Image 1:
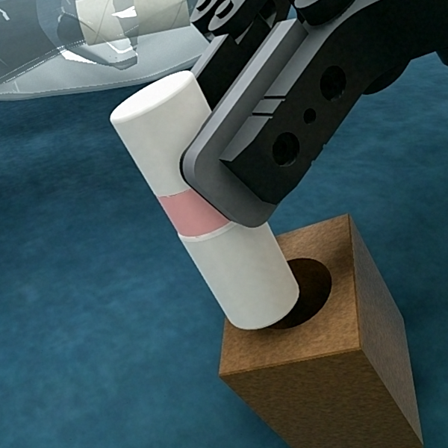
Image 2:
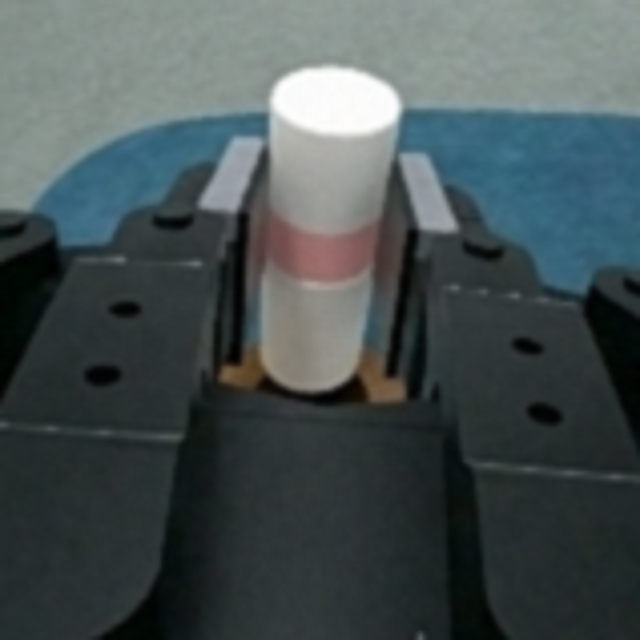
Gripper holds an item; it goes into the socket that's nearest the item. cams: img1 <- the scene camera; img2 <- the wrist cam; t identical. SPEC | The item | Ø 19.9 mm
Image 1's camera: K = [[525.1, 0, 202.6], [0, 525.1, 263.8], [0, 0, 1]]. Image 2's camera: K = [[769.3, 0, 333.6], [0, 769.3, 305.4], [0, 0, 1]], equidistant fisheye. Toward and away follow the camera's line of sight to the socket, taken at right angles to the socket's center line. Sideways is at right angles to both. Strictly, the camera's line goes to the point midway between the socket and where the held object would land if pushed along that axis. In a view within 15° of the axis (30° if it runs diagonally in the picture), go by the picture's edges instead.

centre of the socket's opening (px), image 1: (289, 292)
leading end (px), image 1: (264, 303)
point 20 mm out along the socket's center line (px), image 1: (256, 245)
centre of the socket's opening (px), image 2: (310, 398)
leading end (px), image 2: (309, 354)
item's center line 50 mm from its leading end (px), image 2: (330, 150)
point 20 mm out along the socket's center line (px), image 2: (305, 318)
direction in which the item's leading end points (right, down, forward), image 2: [-0.09, 0.68, 0.72]
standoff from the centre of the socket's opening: 5 mm
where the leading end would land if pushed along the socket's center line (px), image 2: (310, 372)
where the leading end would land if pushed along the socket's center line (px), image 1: (271, 313)
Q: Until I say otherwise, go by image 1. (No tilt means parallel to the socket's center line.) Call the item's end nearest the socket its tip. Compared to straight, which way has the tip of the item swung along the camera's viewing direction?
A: Toward the camera
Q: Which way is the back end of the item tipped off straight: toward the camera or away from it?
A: The back end is tipped away from the camera.
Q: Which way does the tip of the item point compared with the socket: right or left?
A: Left
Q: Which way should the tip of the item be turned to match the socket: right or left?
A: Right
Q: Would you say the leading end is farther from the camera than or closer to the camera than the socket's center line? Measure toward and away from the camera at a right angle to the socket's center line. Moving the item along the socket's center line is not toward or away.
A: closer
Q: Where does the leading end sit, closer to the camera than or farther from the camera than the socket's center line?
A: closer
